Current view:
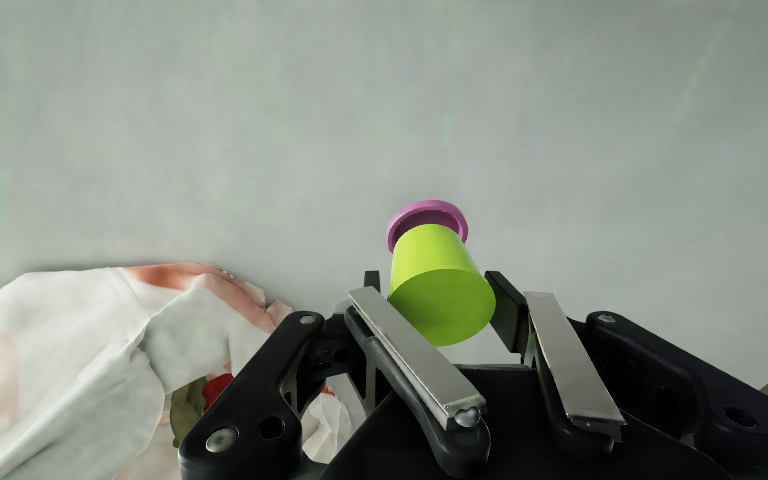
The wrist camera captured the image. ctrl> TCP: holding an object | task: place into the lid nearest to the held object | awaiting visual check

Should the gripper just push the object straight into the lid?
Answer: No. Swing the object's tail end 3° to the left and 6° away from the viewer, pivoting on its leading end. Shift the object 1.1 mm to the right and 9.3 mm away from the viewer. Then guide it straight in.
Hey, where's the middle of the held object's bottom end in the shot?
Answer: [427, 251]
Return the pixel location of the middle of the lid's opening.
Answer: [426, 237]
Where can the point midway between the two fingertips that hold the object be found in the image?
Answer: [429, 286]
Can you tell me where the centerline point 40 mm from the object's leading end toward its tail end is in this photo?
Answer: [441, 300]
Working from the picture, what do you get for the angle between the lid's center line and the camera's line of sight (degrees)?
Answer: 38°
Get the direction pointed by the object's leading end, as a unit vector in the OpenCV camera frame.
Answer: [-0.04, -0.51, 0.86]
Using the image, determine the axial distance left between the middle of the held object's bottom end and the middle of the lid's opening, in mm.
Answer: 23.7 mm
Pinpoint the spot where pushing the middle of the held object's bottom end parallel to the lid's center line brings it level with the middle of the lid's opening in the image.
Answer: [422, 226]
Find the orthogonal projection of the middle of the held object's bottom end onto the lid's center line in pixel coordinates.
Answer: [432, 263]
